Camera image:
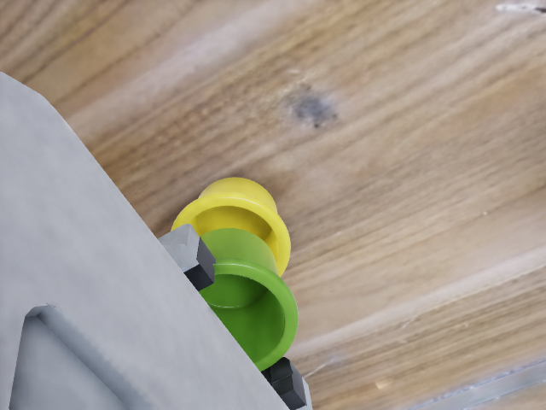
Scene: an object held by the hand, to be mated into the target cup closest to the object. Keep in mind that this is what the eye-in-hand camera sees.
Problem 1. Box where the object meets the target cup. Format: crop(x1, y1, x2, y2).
crop(140, 140, 360, 360)
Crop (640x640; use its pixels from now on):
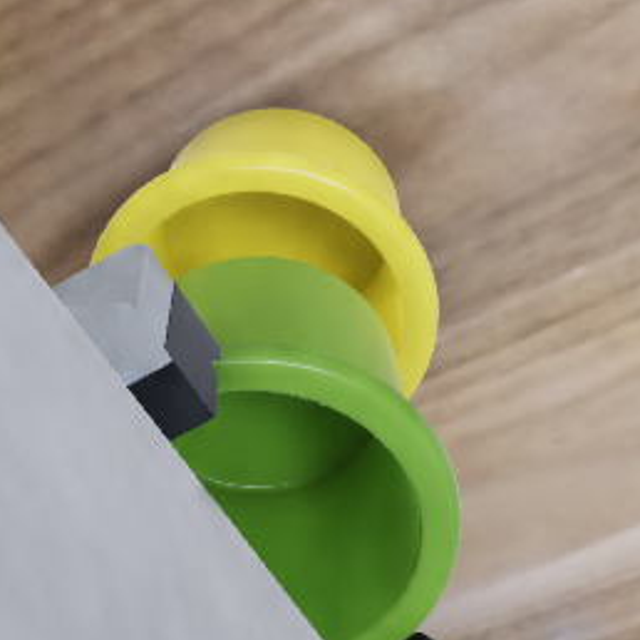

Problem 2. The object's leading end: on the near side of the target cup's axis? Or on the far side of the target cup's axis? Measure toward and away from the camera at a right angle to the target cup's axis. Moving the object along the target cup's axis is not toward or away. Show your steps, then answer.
Leading end at (260, 376), target cup at (260, 322)
Gap along the axis ≈ 17.0 mm
Pushed straight in, it lands at (271, 315)
Its miss has a component of 8.3 px to the near side
Scale that way ≈ 5.55 px/mm
Offset = 8.3 / 5.55 = 1.5 mm
Answer: near side

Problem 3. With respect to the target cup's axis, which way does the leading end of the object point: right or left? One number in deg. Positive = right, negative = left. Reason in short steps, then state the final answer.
Leading end at (260, 376)
30 mm back along its center line: (251, 506)
If it were straight, that would be at (235, 511)
The difference has a component of 14.6 px right
At about 8.08 px/mm, that's 14.6 / 8.08 = 1.8 mm
Its tail end leans asin(1.8 / 30) = 3° that way, so its leading end points left
Answer: -3

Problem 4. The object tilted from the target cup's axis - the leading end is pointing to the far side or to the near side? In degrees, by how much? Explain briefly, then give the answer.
If it were straight, the object would be seen about 34° from end-on
It's seen about 32° from end-on
Its tail end leans 34 - 32 = 2° to the near side, so its leading end points to the far side
Answer: far side, 2°

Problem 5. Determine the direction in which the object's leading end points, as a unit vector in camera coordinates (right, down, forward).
[-0.05, -0.41, 0.91]

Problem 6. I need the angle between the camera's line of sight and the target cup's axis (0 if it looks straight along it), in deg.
32°

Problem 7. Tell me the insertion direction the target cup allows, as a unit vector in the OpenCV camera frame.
[0.02, -0.43, 0.90]

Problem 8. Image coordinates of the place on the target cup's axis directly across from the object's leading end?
(248, 383)
